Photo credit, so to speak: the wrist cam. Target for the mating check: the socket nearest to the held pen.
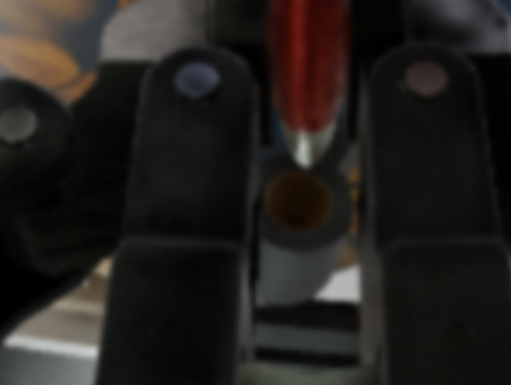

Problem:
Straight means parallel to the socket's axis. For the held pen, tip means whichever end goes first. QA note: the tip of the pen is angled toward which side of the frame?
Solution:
Right

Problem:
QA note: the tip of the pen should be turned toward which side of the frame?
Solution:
Left

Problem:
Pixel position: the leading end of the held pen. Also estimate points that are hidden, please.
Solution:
(307, 158)

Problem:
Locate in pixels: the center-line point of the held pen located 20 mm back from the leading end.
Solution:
(307, 93)

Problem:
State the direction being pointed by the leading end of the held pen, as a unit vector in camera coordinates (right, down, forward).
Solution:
[0.07, 0.71, 0.70]

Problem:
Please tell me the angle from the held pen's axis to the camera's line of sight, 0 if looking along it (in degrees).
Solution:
33

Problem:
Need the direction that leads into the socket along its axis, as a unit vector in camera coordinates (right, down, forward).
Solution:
[-0.06, 0.69, 0.72]

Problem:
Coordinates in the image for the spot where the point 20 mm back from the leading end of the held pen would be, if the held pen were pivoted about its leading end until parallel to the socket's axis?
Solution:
(324, 96)

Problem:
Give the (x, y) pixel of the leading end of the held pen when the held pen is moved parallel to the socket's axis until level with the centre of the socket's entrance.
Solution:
(299, 188)
